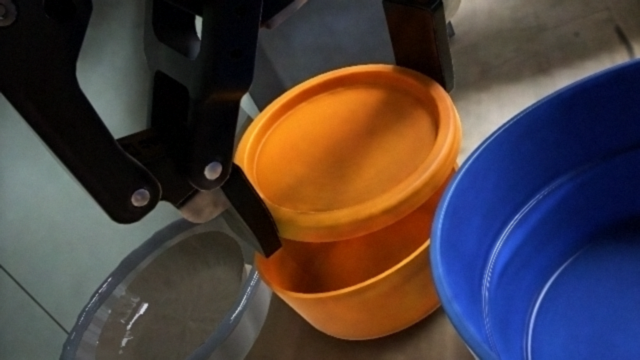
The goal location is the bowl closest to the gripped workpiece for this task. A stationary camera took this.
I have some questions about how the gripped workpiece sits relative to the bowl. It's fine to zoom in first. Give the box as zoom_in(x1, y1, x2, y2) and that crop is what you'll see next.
zoom_in(190, 0, 550, 360)
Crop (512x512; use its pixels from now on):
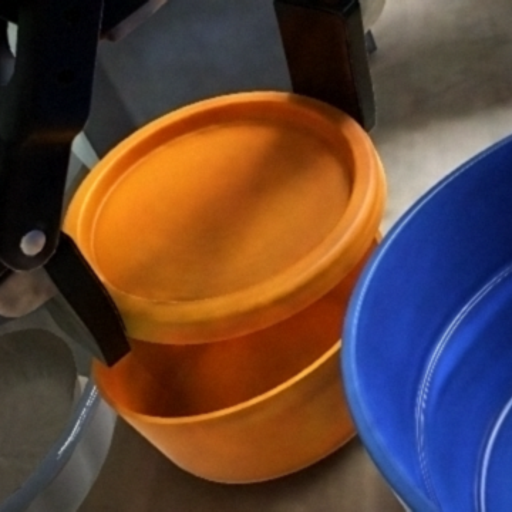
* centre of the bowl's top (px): (231, 298)
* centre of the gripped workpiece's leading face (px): (218, 211)
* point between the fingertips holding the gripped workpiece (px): (234, 249)
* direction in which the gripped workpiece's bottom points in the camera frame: [0.29, 0.67, 0.68]
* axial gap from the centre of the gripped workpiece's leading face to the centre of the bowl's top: 16.0 mm
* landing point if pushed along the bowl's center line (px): (245, 262)
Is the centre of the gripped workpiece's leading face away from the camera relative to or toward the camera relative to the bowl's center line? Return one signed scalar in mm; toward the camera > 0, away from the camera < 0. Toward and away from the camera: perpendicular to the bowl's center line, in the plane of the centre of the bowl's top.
-11.9
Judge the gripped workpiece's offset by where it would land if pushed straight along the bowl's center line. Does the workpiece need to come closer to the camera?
Yes.
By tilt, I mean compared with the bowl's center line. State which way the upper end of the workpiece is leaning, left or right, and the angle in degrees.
Right, 5 degrees
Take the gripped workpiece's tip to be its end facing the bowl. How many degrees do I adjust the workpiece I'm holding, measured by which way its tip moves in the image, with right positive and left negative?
5°
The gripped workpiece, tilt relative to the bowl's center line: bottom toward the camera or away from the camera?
away
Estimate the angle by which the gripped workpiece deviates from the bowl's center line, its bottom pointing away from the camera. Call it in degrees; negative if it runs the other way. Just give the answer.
+15
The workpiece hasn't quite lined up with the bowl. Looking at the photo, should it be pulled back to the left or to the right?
It should be pulled back to the left.
